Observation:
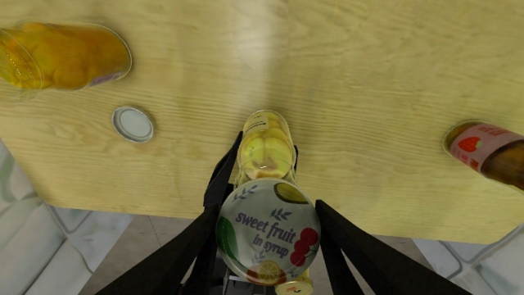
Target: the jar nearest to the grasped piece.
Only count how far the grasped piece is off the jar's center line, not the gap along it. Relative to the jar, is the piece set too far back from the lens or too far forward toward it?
Too far forward toward the lens, 11.6 mm.

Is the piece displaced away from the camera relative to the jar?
No

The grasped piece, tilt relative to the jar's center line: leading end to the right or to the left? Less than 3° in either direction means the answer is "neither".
neither

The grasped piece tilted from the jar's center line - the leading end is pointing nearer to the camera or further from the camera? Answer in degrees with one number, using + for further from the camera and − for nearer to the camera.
30.9

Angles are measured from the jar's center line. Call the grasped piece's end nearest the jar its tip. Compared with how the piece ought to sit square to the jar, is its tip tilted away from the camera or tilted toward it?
Away from the camera

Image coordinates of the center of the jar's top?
(266, 193)

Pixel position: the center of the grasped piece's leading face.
(267, 227)

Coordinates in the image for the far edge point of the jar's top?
(267, 215)

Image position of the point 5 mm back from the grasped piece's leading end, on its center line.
(268, 230)

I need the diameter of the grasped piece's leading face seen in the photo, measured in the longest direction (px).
101

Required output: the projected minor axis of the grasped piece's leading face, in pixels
99

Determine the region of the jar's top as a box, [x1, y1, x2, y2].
[233, 166, 300, 215]

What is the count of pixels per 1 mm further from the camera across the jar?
0.9

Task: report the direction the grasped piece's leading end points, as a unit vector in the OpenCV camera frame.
[0.02, 0.00, 1.00]

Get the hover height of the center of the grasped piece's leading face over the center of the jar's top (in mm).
39.5

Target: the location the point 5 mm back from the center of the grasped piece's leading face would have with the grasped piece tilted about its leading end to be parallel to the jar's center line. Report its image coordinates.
(268, 234)

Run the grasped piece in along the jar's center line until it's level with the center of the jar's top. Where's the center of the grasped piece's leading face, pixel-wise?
(267, 182)
